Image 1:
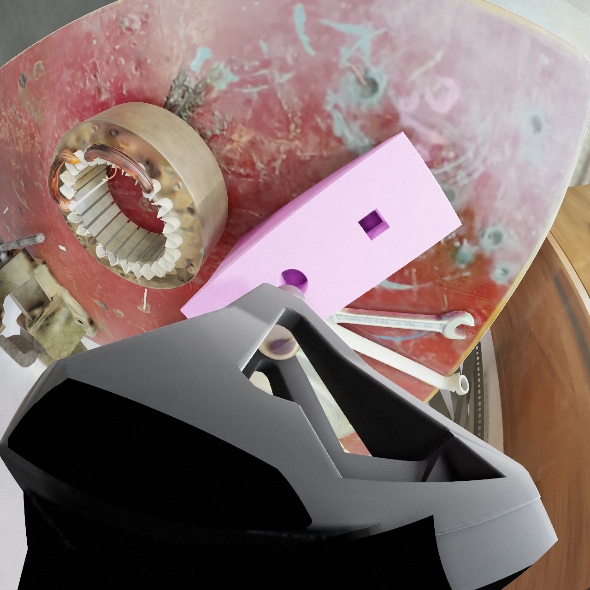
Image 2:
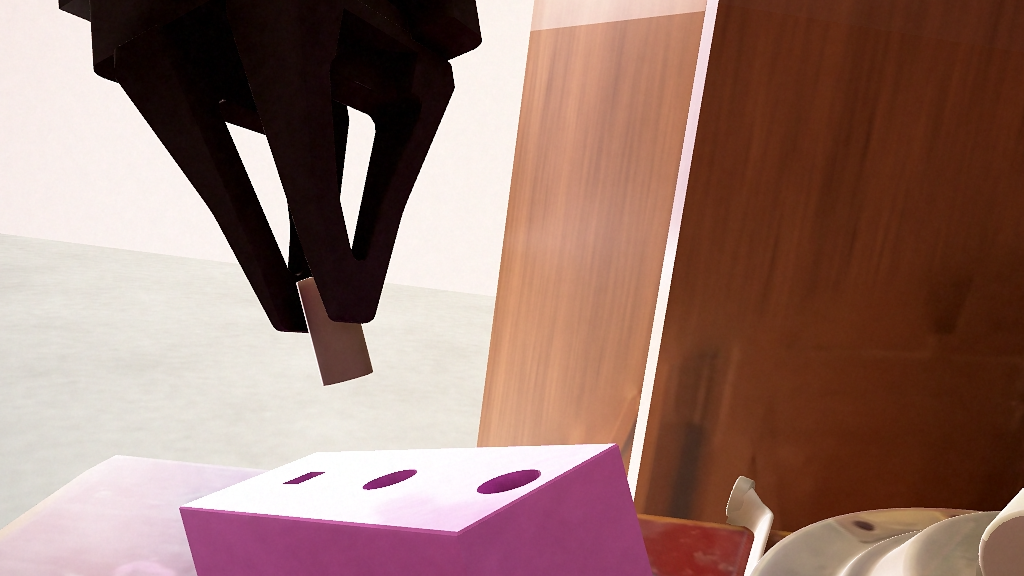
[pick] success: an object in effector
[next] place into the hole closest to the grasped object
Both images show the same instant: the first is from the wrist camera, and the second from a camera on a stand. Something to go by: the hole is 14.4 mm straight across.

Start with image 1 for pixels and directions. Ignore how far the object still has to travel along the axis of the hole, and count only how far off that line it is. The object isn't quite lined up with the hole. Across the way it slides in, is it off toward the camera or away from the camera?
toward
